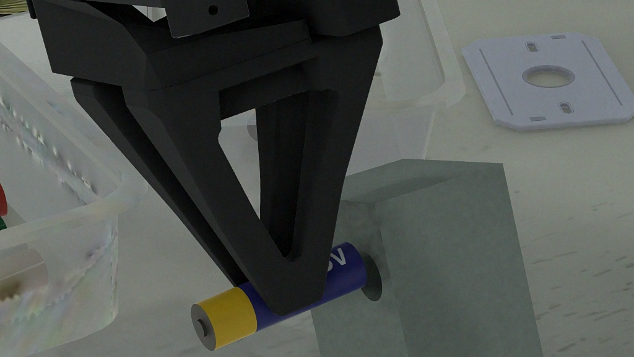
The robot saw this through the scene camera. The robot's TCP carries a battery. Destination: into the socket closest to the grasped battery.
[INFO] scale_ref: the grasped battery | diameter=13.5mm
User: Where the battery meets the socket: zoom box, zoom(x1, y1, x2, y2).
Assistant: zoom(190, 107, 440, 357)
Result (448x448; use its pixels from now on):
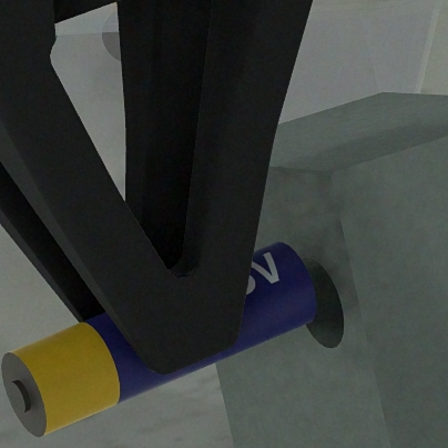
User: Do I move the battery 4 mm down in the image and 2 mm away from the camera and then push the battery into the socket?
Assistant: No. Tilt the battery's back end 4° up in the image, pivoting on its leading end. Then make that move, and push it straight in.
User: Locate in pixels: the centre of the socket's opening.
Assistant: (318, 303)
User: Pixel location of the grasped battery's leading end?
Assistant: (294, 282)
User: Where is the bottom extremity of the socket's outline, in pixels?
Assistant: (333, 348)
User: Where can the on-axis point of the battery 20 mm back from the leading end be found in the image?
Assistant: (184, 327)
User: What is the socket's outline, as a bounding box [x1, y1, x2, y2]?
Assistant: [294, 257, 344, 348]
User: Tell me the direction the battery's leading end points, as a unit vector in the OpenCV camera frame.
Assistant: [0.84, -0.33, 0.42]
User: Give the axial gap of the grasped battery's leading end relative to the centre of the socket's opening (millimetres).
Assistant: 4
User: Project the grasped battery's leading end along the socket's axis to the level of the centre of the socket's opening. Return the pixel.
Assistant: (316, 274)
